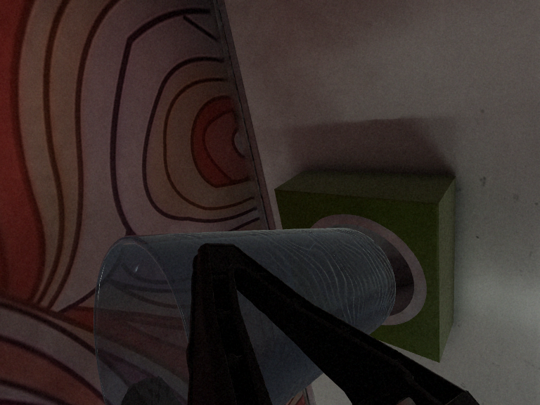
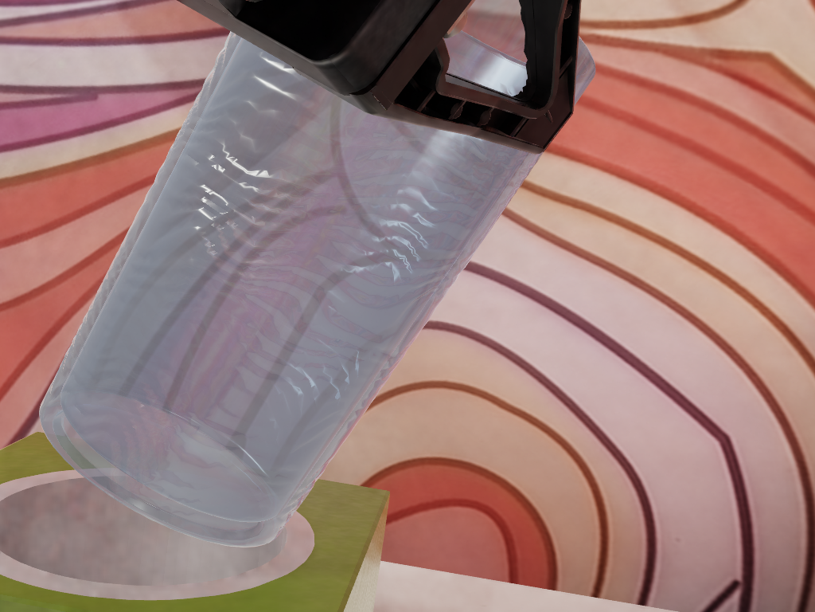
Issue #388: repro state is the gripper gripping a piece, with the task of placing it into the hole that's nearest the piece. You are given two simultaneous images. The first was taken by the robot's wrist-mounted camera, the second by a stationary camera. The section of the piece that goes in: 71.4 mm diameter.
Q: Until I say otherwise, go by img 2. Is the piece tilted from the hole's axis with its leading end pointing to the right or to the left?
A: left
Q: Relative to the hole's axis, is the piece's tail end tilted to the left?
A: no
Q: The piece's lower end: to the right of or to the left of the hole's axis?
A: right
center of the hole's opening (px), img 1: (357, 271)
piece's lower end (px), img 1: (346, 278)
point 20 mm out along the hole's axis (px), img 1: (344, 288)
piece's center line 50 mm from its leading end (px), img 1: (298, 296)
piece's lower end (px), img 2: (162, 470)
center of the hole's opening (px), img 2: (141, 523)
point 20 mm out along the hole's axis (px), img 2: (150, 446)
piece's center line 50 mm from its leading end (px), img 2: (262, 302)
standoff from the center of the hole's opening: 14.0 mm
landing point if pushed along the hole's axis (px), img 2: (156, 523)
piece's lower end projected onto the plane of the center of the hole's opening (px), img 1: (355, 267)
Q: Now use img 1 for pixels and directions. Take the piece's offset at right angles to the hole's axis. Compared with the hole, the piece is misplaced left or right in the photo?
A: Left
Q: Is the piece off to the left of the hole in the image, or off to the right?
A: It's off to the left.
